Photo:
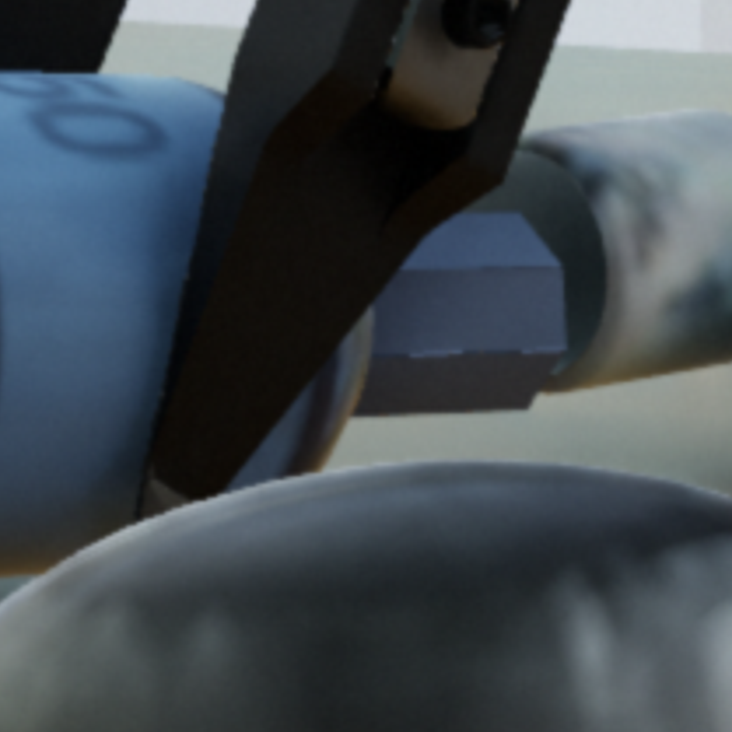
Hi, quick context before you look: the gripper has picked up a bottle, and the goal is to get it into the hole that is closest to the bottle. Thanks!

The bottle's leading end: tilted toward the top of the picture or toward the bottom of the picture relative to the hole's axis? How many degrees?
Down, 6°

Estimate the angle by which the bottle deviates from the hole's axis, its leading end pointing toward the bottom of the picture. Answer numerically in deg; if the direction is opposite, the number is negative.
6

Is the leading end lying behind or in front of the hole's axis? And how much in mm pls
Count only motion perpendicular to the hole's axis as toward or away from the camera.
In front, 3.3 mm

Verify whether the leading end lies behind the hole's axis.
No

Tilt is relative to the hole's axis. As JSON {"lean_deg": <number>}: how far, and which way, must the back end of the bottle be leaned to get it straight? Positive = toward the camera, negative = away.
{"lean_deg": -2}

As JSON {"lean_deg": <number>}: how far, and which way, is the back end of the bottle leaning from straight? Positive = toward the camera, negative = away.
{"lean_deg": 2}

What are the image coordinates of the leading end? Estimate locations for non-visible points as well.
(494, 312)

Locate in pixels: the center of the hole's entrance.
(526, 264)

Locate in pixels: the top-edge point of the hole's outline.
(508, 153)

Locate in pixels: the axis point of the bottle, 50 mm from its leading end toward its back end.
(31, 324)

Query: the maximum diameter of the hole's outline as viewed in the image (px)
226 px

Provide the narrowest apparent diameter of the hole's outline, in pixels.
156 px

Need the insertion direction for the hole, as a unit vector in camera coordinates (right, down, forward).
[0.68, -0.09, 0.73]

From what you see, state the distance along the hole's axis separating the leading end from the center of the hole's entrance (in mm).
7.6 mm

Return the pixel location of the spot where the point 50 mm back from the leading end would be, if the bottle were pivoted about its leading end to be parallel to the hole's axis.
(27, 390)

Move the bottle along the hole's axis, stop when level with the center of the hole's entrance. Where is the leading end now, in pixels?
(559, 302)

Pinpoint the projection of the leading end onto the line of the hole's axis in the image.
(461, 275)
